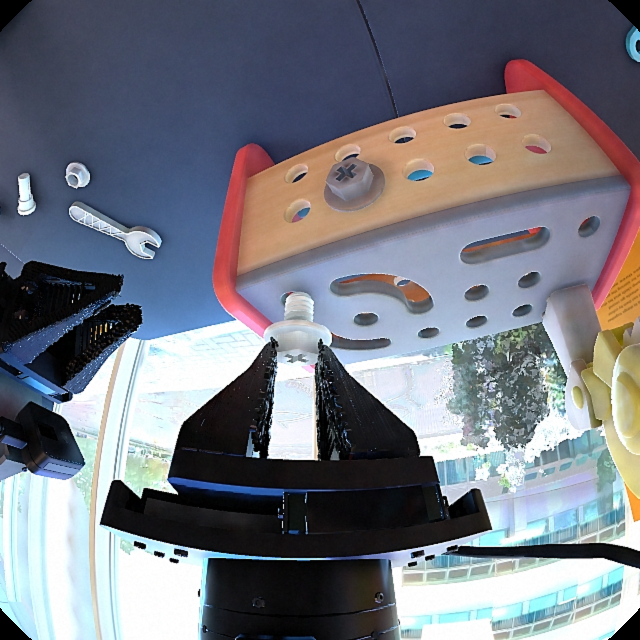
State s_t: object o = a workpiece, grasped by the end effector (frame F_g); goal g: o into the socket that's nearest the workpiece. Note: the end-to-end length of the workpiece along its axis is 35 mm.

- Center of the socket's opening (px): (294, 300)
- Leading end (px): (298, 298)
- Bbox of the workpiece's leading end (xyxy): [286, 291, 311, 305]
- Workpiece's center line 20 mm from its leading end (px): (297, 331)
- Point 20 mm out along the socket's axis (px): (292, 331)
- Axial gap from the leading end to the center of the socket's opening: 2.3 mm
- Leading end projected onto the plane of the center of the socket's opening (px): (299, 295)
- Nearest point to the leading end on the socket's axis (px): (294, 304)
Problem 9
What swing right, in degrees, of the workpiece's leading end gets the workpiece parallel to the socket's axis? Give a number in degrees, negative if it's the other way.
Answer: 0
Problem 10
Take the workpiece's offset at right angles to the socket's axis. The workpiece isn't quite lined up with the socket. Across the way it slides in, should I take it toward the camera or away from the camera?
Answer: away
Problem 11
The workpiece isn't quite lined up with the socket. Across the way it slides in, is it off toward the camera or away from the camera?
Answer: toward
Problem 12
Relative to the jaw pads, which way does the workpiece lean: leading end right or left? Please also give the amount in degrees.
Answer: 0 deg
